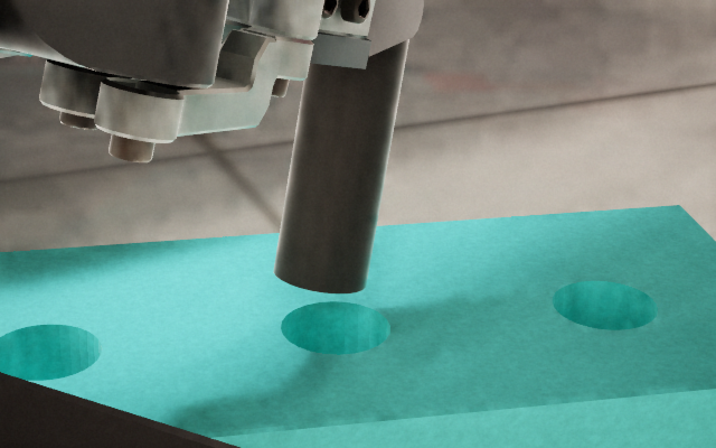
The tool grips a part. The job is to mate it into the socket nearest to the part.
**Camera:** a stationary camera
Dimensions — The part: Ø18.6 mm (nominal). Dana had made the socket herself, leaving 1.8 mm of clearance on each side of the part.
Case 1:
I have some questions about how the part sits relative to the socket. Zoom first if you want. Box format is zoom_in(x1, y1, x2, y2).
zoom_in(130, 0, 550, 420)
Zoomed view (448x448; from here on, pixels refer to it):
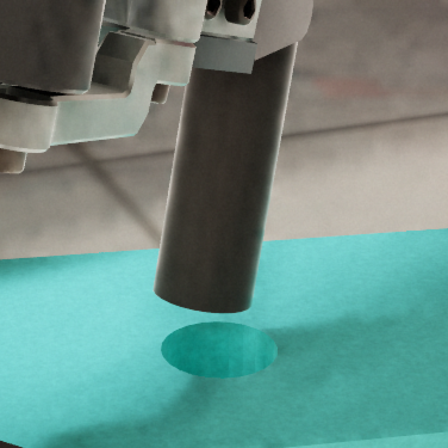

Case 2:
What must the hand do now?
Tilt the part's tail end 8° left and 10° to the near side, pivoting on its bottom. Shift the part 3.4 mm right and 2.9 mm to the far side. Then slide it straight in.

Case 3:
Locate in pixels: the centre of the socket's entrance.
(219, 349)

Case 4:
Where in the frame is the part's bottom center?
(202, 297)

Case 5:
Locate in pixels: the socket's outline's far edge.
(219, 321)

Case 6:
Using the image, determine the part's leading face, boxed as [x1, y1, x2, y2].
[152, 281, 251, 314]

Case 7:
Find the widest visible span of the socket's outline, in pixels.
117 px

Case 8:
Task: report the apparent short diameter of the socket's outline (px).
56 px

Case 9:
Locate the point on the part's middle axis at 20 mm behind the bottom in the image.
(219, 194)

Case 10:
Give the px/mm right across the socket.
5.2

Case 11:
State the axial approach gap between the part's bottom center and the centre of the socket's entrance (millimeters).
12.5 mm

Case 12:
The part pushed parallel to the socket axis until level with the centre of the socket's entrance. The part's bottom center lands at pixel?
(201, 356)
